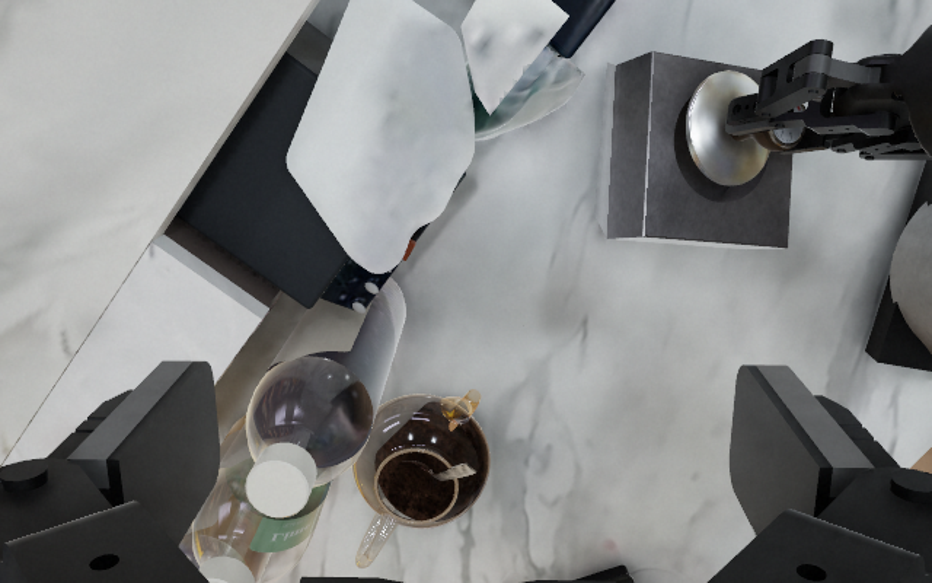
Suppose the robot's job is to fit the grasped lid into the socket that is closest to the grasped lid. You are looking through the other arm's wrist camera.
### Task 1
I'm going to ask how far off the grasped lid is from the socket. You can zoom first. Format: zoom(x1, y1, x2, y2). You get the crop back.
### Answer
zoom(620, 20, 910, 310)
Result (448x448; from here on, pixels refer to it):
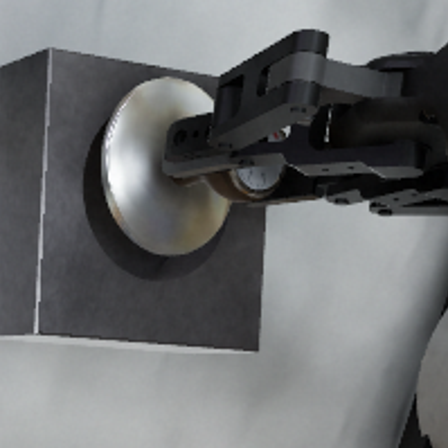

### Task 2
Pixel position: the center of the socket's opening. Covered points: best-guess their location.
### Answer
[158, 190]

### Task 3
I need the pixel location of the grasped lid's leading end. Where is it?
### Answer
[168, 167]

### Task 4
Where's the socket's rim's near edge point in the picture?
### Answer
[84, 206]

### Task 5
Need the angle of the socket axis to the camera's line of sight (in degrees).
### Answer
39

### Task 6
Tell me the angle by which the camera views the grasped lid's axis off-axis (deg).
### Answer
45

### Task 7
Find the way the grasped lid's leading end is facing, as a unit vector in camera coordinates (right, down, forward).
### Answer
[-0.47, -0.04, 0.88]

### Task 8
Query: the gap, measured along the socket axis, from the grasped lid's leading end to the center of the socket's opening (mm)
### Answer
9.3

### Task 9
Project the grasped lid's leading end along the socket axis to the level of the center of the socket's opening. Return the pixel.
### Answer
[153, 170]

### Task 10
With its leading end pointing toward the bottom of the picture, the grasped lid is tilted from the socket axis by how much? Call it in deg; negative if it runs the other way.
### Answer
-2

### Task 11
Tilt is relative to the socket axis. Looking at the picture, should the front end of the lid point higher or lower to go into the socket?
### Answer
lower

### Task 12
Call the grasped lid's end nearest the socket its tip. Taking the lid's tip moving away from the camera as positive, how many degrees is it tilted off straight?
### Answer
-5°

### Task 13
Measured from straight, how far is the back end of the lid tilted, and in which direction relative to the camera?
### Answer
5°, away from the camera

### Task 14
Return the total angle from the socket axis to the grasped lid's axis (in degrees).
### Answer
6
